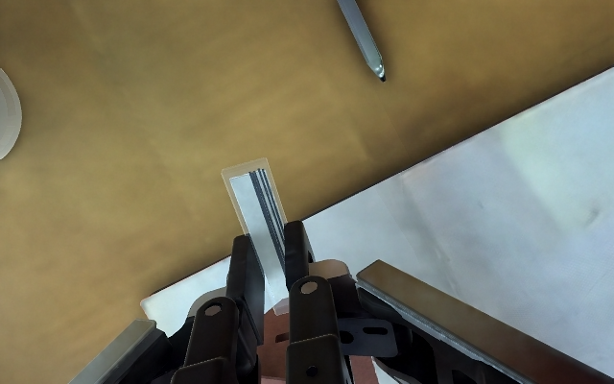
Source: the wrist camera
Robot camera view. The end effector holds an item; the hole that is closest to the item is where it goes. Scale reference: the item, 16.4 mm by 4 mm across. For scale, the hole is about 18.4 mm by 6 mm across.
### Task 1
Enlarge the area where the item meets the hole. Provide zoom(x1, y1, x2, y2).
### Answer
zoom(150, 154, 380, 384)
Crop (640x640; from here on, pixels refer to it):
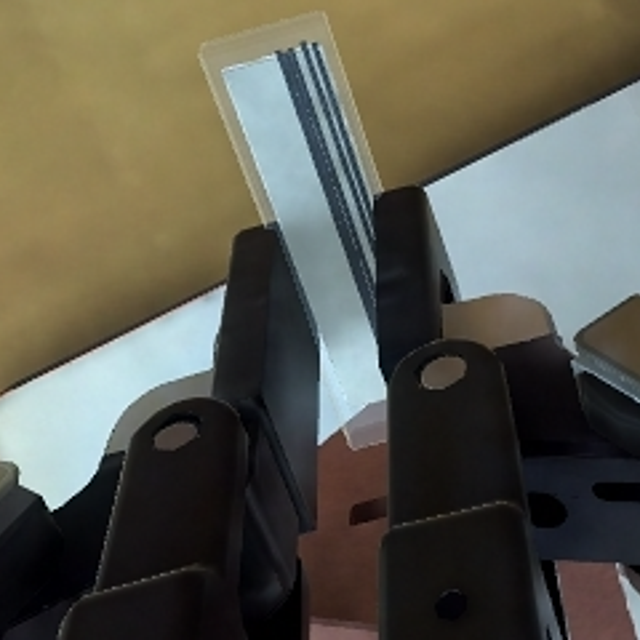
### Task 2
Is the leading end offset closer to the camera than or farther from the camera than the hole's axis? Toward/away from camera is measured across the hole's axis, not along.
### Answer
Farther
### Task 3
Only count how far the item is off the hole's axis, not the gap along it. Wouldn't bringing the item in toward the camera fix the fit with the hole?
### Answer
Yes
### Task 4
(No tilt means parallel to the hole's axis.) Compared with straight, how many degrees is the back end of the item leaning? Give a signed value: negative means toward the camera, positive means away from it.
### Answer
-16°
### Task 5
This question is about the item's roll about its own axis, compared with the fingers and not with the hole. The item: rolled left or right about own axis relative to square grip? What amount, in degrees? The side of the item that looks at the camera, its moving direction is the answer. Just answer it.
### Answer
2° right
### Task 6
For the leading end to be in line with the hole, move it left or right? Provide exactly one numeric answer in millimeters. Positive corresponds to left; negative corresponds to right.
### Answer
+2.1
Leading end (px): (402, 429)
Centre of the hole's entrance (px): (410, 499)
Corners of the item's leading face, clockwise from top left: (349, 434), (453, 406), (456, 424), (350, 453)
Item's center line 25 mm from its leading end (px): (355, 297)
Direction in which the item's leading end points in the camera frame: [0.25, 0.87, 0.43]
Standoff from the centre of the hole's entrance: 6.8 mm
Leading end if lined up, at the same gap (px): (396, 457)
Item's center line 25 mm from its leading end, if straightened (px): (352, 277)
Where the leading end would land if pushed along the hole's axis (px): (415, 469)
